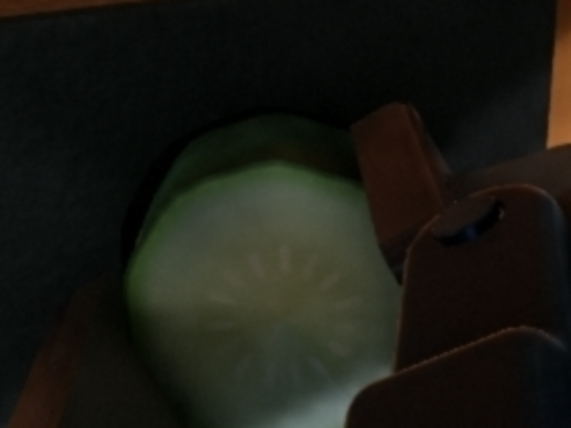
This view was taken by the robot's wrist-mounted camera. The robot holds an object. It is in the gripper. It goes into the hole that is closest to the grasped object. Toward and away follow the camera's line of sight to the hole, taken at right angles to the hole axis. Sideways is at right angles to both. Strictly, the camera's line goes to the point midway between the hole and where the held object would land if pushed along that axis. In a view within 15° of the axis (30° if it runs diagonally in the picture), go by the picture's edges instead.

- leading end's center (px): (284, 253)
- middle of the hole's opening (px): (269, 249)
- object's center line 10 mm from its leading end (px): (283, 284)
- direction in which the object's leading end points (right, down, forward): [0.03, -0.35, 0.94]
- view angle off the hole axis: 31°
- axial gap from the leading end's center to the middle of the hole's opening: 6.7 mm
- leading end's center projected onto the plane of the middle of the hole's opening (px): (271, 230)
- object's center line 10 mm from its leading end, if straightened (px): (306, 292)

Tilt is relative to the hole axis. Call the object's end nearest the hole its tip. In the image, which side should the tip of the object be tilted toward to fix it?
Left

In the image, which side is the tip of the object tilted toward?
Right

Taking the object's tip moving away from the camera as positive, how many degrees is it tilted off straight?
13°

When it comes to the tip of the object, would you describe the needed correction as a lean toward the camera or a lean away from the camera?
Toward

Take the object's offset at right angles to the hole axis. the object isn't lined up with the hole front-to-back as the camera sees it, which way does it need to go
back, away from the camera
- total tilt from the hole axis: 17°
